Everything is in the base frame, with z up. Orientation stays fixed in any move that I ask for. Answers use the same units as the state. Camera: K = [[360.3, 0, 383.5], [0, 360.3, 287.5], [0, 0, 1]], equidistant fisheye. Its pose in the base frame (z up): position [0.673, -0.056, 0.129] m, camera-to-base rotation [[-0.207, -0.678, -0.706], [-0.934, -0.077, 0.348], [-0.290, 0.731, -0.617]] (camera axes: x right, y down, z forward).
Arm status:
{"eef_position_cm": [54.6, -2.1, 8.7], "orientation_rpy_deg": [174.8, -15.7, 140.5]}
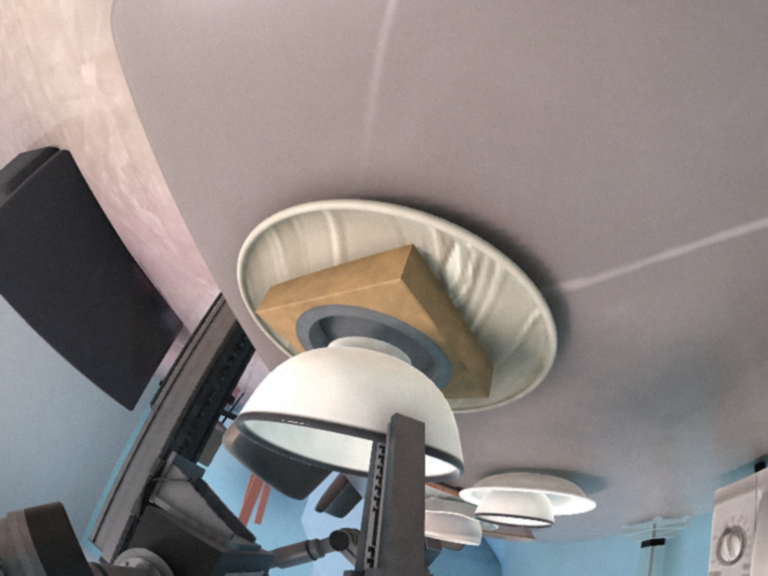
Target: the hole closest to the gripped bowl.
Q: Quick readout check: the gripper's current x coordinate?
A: 54.6
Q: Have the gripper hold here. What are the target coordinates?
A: [54.6, -2.1, 8.7]
